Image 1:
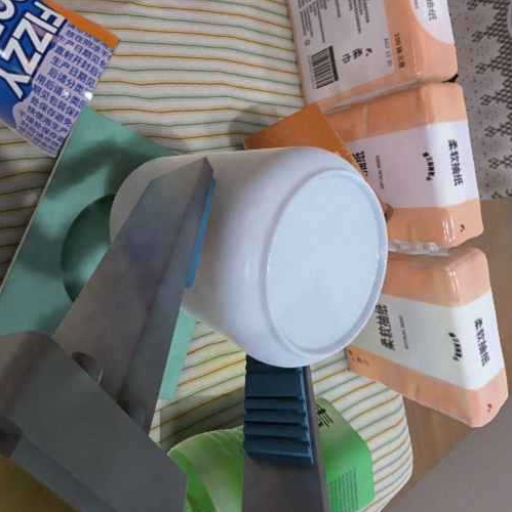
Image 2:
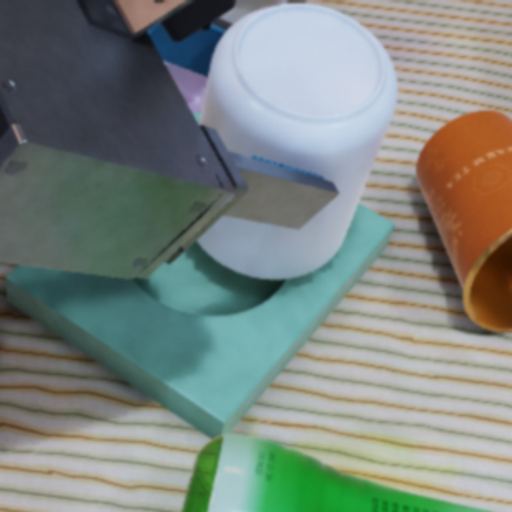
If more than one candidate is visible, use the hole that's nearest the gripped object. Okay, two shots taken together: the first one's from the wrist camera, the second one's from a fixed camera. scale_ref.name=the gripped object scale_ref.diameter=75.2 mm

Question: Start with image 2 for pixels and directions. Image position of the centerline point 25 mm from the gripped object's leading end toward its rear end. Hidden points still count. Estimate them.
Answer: (275, 176)
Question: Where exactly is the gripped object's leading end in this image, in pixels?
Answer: (266, 210)
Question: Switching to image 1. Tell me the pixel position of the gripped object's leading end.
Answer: (170, 221)
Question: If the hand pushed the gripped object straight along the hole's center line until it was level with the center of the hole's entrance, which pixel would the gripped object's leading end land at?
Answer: (161, 221)
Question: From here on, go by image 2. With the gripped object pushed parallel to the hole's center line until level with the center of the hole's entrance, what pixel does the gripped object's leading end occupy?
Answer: (262, 226)
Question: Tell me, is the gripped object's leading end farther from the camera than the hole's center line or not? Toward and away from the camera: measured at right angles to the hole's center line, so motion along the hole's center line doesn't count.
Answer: Yes
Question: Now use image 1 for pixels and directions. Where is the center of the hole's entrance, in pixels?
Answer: (128, 257)
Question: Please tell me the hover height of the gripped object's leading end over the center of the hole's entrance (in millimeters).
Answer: 11
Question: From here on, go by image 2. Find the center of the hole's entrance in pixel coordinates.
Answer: (206, 247)
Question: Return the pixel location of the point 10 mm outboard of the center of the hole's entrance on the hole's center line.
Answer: (208, 233)
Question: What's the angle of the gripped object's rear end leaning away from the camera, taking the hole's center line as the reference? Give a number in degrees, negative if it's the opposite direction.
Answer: -7
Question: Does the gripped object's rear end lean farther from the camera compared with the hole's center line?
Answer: No
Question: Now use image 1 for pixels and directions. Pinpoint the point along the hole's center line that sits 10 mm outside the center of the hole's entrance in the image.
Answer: (134, 260)
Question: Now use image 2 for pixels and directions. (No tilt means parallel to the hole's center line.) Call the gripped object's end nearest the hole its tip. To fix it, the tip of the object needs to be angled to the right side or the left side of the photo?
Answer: It needs to be angled to the right side.
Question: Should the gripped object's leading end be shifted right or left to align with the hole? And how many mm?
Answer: 23 mm left
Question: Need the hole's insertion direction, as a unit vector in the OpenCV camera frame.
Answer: [-0.09, 0.59, 0.80]
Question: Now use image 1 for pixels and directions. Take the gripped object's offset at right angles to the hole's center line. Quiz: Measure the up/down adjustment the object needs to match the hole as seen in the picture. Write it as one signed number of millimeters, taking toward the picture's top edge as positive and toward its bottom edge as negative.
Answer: -25 mm
